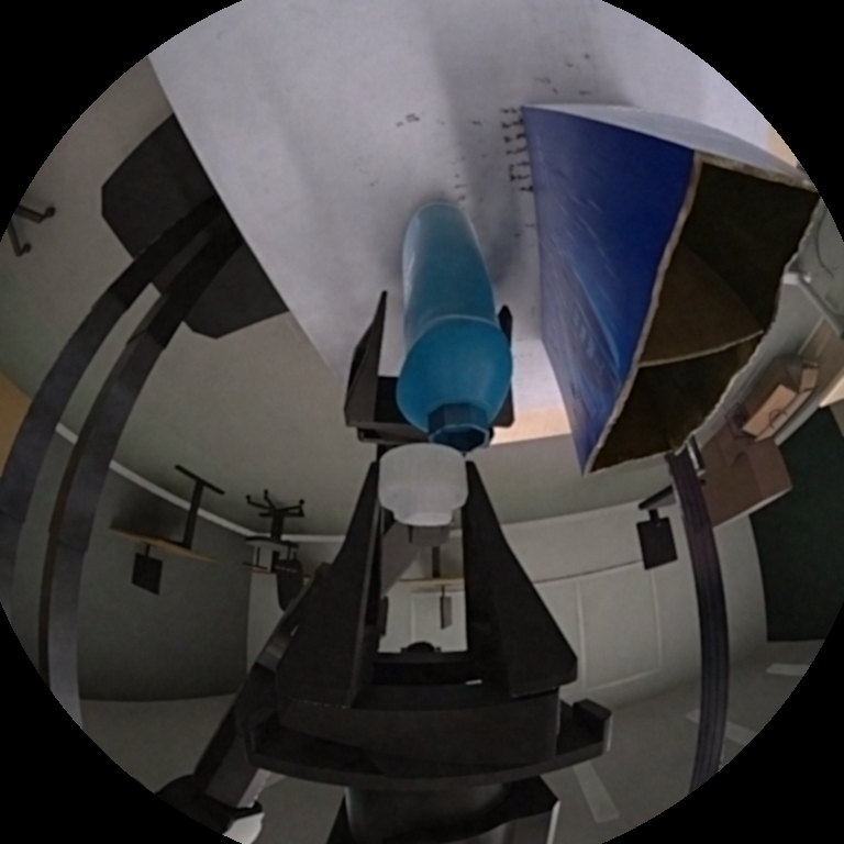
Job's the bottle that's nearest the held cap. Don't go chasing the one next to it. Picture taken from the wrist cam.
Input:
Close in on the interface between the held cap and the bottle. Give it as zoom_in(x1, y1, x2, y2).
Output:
zoom_in(250, 320, 520, 590)
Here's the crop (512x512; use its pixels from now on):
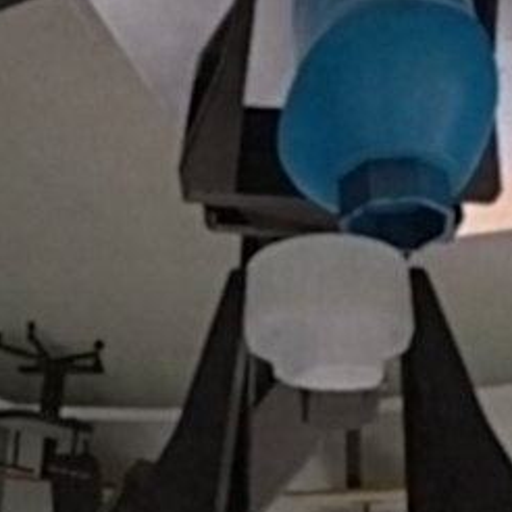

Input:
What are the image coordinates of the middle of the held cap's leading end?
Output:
(327, 274)

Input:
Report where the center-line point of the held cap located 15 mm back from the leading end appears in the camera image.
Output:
(329, 346)

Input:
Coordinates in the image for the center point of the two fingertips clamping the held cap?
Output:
(327, 278)

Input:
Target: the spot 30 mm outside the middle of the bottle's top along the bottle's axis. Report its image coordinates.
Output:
(407, 360)

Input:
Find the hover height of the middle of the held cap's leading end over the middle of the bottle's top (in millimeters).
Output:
13.9

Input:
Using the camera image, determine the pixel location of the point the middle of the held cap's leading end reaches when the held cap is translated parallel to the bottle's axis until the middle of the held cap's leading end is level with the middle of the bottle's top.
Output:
(326, 213)

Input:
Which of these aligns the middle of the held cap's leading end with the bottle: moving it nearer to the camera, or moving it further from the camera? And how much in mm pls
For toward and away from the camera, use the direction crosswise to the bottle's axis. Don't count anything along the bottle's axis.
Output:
8.0 mm further

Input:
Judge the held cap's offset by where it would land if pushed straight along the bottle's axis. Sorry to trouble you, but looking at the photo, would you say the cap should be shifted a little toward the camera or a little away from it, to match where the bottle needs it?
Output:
away

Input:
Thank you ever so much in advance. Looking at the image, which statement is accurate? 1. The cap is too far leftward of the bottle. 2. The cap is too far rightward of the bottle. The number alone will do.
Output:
1

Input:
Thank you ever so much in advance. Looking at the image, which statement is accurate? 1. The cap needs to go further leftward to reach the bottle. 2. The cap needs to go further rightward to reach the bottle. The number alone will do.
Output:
2

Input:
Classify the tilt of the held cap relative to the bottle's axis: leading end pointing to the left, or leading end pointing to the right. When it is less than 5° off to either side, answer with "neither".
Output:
neither
